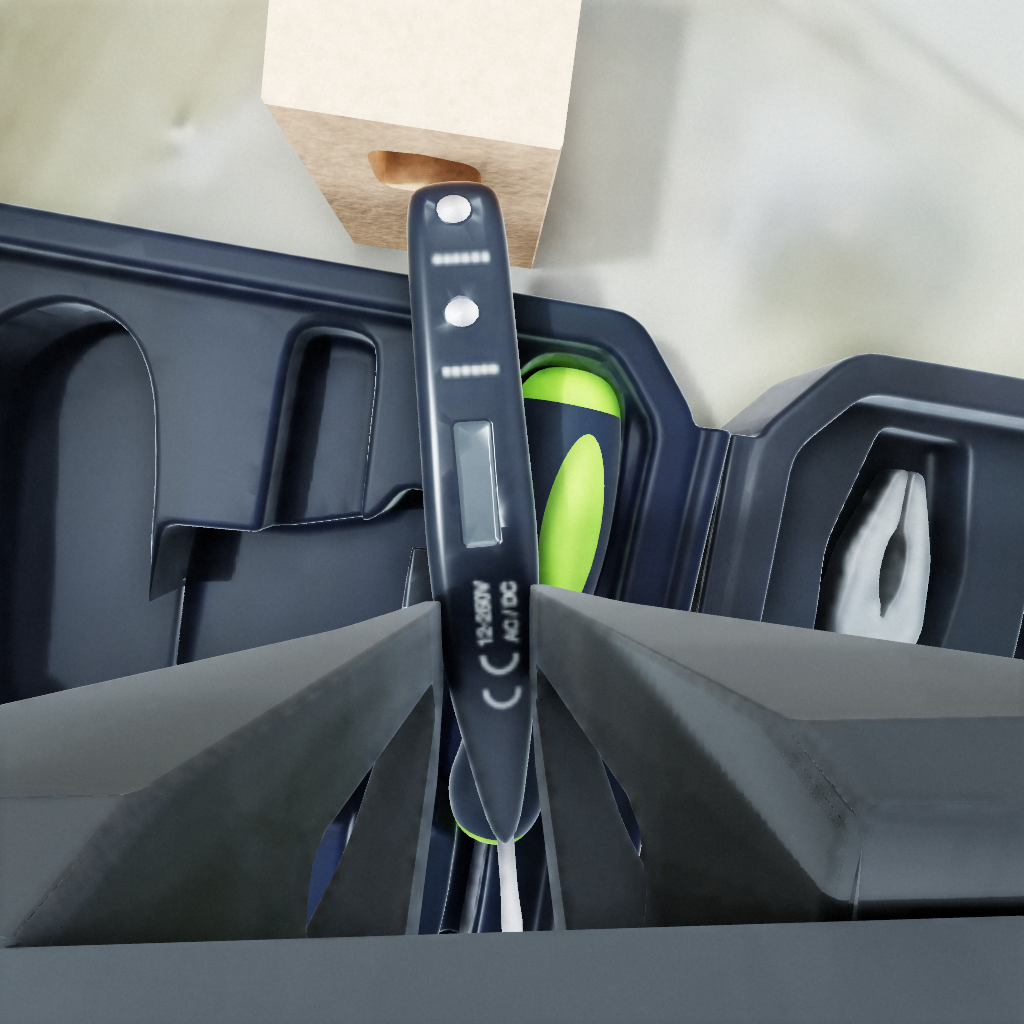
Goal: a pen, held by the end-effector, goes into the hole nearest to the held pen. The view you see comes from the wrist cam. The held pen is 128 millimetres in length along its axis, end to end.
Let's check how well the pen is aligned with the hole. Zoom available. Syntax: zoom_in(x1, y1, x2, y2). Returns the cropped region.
zoom_in(150, 0, 710, 560)
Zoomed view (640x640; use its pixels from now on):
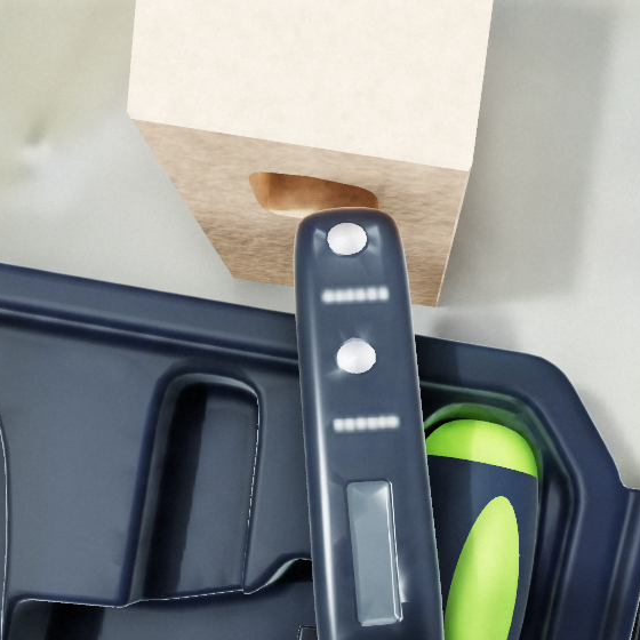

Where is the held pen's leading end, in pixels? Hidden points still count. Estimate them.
(346, 215)

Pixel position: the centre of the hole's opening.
(316, 200)

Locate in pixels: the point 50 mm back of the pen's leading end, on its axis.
(377, 585)

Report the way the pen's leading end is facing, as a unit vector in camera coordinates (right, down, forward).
[-0.08, -0.99, -0.10]

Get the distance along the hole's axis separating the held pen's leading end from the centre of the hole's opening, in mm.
3.1 mm

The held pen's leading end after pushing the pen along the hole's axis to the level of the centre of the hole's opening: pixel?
(348, 191)

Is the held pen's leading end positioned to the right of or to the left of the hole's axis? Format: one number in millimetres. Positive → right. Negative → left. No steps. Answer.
4.2

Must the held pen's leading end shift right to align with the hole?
no

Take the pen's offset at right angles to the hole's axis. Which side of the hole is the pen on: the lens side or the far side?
the lens side

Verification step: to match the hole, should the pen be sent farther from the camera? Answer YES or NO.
YES

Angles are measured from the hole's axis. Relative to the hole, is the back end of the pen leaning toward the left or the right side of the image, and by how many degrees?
Toward the right side, 11.6 degrees

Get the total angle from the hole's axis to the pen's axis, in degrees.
11.7°
